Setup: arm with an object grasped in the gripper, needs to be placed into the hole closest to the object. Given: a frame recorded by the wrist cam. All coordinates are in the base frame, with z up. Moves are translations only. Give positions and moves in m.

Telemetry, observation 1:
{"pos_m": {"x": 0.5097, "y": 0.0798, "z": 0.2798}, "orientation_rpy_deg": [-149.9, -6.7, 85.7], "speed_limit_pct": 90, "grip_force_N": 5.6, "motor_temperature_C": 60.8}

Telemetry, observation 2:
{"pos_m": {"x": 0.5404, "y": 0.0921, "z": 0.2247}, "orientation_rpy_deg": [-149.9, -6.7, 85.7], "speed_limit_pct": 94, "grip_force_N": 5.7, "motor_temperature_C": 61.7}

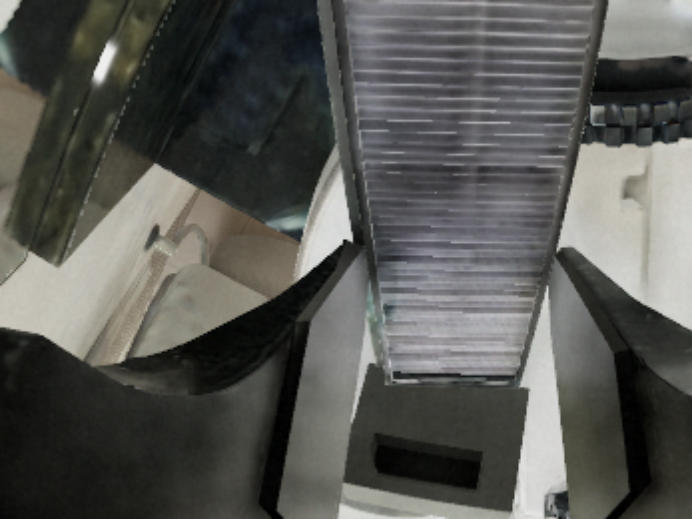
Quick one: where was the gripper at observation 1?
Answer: {"x": 0.5097, "y": 0.0798, "z": 0.2798}
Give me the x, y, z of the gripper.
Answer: {"x": 0.5404, "y": 0.0921, "z": 0.2247}
